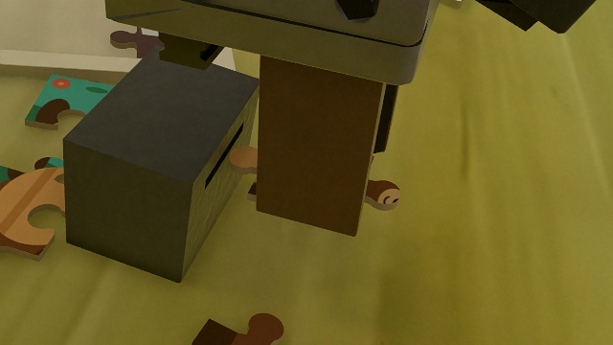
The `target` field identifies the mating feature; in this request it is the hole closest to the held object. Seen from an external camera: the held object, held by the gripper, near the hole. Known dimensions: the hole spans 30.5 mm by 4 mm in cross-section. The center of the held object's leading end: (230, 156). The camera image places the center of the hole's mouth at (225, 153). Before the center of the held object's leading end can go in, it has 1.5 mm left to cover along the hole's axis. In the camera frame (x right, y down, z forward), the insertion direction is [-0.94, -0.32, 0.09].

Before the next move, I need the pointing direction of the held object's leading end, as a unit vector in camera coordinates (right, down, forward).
[-0.96, -0.24, 0.16]
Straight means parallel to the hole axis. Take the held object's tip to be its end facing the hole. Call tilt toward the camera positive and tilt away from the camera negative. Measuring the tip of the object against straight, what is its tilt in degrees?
-4°
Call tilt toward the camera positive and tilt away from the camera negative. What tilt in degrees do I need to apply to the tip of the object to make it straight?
+4°
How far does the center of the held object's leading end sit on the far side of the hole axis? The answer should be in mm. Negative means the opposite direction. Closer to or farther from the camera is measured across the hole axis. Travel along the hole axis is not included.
0
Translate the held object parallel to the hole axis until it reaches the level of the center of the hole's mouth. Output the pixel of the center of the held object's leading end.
(225, 154)
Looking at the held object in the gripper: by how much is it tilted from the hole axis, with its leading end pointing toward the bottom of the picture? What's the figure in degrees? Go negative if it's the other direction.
4
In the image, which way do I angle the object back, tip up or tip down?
Tip up
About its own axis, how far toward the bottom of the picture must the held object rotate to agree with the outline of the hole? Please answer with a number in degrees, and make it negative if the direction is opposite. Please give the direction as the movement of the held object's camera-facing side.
-1
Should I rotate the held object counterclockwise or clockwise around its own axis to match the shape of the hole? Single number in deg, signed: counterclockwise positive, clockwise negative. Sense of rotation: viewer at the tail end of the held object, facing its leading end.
-1
